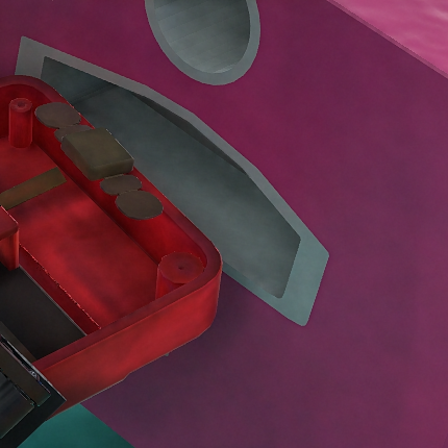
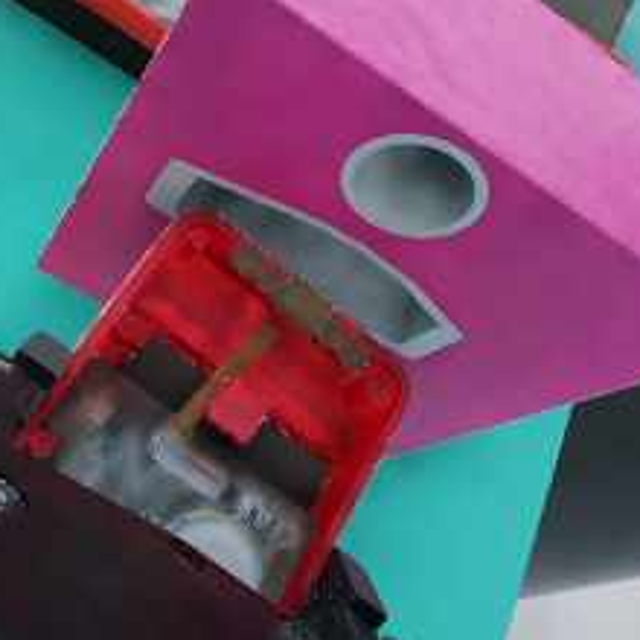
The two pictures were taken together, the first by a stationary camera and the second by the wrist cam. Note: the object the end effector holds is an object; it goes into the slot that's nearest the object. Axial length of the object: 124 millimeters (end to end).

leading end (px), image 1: (129, 179)
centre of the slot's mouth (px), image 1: (164, 162)
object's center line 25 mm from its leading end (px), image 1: (9, 235)
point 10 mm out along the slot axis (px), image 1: (126, 180)
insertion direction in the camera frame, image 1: [0.59, -0.35, 0.73]
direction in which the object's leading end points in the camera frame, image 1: [0.74, -0.39, 0.55]
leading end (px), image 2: (302, 295)
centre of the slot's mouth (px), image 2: (314, 262)
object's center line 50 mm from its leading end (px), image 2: (173, 498)
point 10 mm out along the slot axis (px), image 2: (302, 299)
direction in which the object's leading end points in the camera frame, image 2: [0.52, -0.77, 0.37]
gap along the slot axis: 9 mm
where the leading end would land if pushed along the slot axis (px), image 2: (313, 262)
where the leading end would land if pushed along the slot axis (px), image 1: (163, 163)

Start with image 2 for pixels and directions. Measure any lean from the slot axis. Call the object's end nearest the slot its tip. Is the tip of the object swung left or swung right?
It's swung right.

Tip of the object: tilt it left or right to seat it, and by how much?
Left by 13°

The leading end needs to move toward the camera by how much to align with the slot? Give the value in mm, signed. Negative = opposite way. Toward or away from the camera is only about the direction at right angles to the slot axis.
0

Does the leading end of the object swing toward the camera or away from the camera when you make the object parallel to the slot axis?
away

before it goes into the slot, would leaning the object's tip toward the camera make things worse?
yes
